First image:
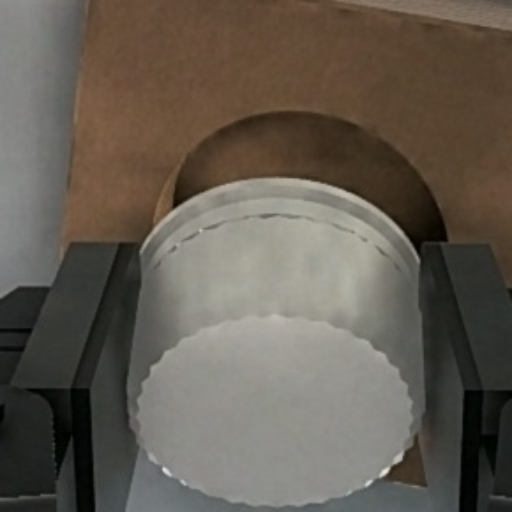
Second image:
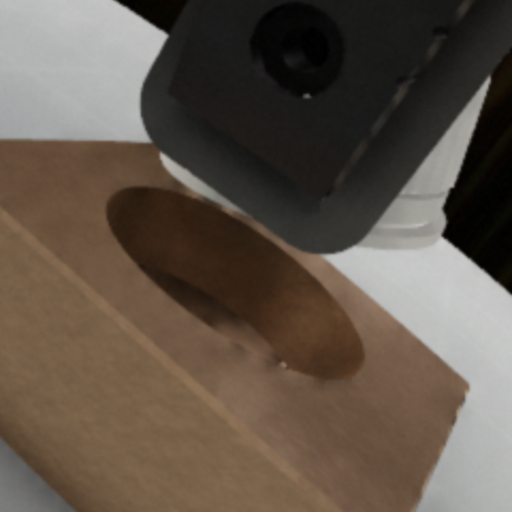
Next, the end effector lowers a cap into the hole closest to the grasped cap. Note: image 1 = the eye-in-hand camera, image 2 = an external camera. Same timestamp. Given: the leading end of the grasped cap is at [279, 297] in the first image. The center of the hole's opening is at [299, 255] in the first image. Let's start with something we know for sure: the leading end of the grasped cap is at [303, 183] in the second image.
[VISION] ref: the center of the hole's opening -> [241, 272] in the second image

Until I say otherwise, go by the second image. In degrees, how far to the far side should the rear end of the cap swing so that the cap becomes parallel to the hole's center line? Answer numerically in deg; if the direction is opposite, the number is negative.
+5.7

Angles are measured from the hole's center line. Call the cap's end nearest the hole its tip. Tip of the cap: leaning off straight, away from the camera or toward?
Away
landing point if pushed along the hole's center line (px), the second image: [240, 270]
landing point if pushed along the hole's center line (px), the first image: [295, 257]
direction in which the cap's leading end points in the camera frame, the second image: [-0.25, 0.79, 0.57]
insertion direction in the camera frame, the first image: [0.14, -0.30, 0.94]

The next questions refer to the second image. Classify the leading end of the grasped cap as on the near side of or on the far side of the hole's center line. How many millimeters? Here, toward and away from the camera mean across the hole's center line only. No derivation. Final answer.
far side, 1 mm

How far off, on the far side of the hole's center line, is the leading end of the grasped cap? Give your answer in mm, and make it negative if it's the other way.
+1
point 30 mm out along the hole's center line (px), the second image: [404, 51]
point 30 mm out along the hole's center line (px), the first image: [257, 364]
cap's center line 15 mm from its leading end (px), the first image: [277, 393]

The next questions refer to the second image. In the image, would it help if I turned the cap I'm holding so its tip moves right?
No

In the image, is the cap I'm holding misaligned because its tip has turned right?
Yes
